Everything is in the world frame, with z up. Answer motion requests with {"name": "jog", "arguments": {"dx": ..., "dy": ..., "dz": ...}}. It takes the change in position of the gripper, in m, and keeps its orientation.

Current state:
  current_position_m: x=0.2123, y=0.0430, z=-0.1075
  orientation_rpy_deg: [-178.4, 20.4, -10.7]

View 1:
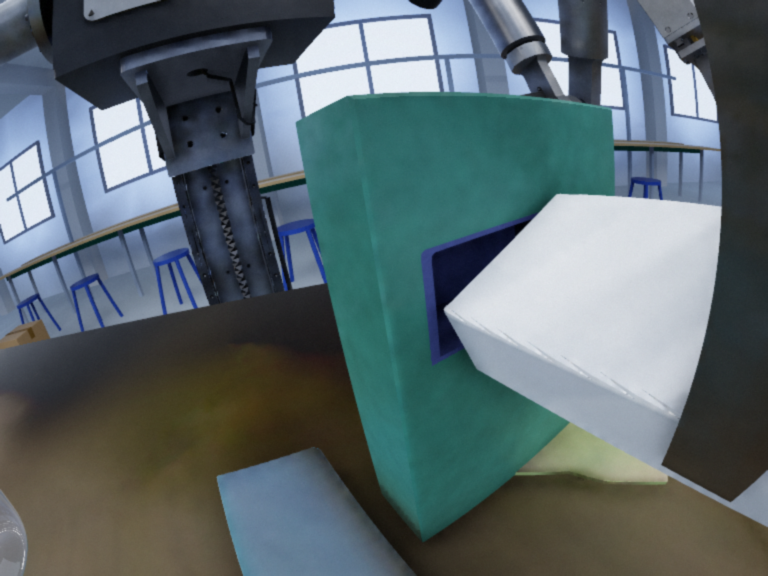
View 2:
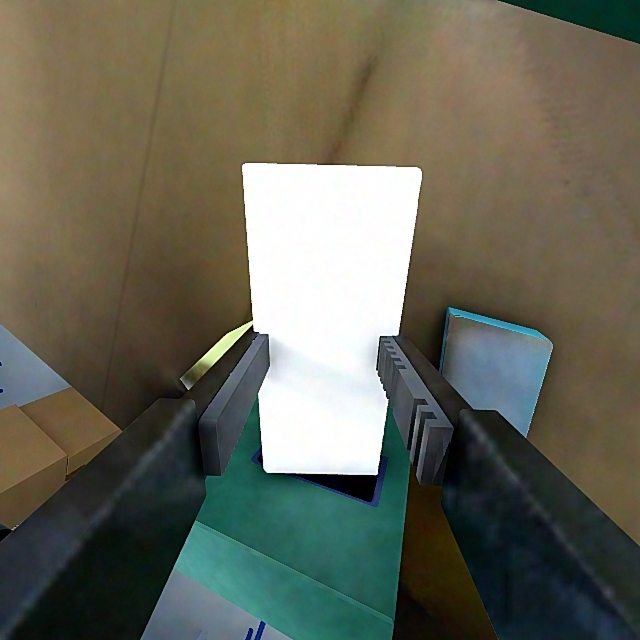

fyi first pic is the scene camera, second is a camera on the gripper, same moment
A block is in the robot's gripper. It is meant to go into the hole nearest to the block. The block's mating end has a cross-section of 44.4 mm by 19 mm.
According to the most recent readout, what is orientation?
[-178.4, 20.4, -10.7]

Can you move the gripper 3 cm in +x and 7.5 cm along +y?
{"name": "jog", "arguments": {"dx": 0.0300, "dy": 0.0750, "dz": 0.0000}}
